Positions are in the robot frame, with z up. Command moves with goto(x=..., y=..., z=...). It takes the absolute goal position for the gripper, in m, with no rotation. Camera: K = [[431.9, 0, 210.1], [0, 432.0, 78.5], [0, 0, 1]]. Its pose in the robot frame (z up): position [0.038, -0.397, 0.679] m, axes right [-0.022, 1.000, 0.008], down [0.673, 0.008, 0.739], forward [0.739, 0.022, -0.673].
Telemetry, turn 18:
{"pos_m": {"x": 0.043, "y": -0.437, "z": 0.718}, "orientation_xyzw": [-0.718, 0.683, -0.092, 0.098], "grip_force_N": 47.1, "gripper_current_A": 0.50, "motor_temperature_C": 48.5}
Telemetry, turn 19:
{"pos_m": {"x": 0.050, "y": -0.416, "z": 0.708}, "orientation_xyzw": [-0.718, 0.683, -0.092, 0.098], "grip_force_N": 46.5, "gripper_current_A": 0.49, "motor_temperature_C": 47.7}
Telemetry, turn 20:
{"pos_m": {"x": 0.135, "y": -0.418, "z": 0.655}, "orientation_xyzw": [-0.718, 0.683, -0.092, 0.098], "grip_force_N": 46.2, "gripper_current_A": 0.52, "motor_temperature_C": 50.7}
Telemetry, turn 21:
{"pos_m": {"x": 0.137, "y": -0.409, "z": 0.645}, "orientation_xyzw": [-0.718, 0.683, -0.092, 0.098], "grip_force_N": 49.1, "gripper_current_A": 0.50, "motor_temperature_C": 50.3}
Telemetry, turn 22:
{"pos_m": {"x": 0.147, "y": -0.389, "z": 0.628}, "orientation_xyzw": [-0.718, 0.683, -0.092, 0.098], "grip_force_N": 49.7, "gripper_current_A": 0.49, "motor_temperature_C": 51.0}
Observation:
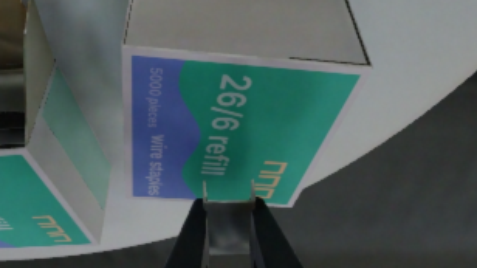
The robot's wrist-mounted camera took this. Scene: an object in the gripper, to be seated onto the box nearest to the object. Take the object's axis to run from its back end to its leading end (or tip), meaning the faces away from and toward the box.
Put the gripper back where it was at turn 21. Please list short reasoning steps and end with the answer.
Now at {"x": 0.147, "y": -0.389, "z": 0.628}
Move by {"x": -0.010, "y": -0.020, "z": 0.017}
x: 0.147 - 0.010 = 0.137
y: -0.389 - 0.020 = -0.409
z: 0.628 + 0.017 = 0.645
Final answer: goto(x=0.137, y=-0.409, z=0.645)
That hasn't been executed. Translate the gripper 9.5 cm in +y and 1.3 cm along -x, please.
goto(x=0.134, y=-0.294, z=0.628)
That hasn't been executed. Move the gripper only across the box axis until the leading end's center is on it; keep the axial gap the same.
goto(x=0.133, y=-0.390, z=0.628)
